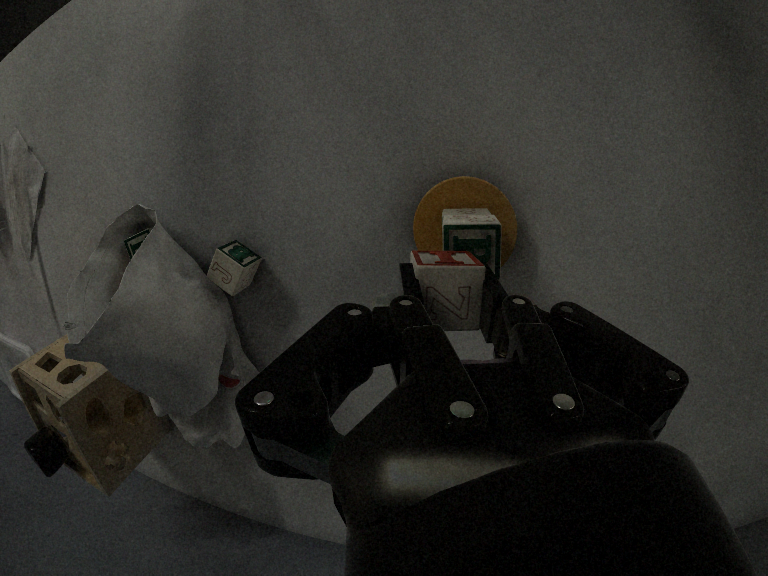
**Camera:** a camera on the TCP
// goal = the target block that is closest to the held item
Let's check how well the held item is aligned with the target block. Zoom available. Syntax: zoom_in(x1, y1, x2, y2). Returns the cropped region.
zoom_in(330, 180, 520, 370)
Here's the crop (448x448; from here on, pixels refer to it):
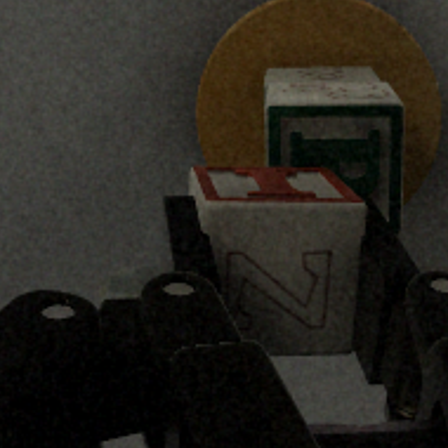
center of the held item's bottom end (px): (257, 234)
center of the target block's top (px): (335, 171)
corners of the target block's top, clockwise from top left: (264, 102), (405, 101), (402, 237), (267, 238)
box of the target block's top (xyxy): [264, 101, 405, 238]
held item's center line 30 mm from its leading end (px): (282, 282)
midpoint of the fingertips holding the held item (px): (264, 243)
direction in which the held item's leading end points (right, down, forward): [-0.01, -0.31, 0.95]
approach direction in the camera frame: [0.18, -0.34, 0.92]
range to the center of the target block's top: 18.5 cm
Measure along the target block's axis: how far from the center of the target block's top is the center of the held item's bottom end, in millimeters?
Unclear when looking along the axis: probably 0 to 10 mm. A side view would settle it.
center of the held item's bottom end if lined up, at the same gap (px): (336, 177)
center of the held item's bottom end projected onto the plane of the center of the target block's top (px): (258, 226)
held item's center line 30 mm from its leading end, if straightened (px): (251, 287)
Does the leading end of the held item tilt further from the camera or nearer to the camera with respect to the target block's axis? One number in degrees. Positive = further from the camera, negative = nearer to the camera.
1.2
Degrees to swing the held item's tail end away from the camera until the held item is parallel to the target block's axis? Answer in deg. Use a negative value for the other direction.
1.2
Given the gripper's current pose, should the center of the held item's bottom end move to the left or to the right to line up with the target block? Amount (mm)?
right, 17.2 mm
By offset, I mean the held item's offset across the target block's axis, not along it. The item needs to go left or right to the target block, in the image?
Right
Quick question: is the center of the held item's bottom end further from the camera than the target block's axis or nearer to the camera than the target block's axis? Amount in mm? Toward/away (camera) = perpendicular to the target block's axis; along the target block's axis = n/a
further, 12.3 mm
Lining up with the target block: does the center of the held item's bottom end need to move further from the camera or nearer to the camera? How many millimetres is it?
nearer, 12.3 mm
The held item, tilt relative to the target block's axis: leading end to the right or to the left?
left
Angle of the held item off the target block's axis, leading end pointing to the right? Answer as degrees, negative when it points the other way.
-11.2
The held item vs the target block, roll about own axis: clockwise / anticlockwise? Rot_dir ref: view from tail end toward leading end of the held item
clockwise
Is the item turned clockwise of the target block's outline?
Yes.
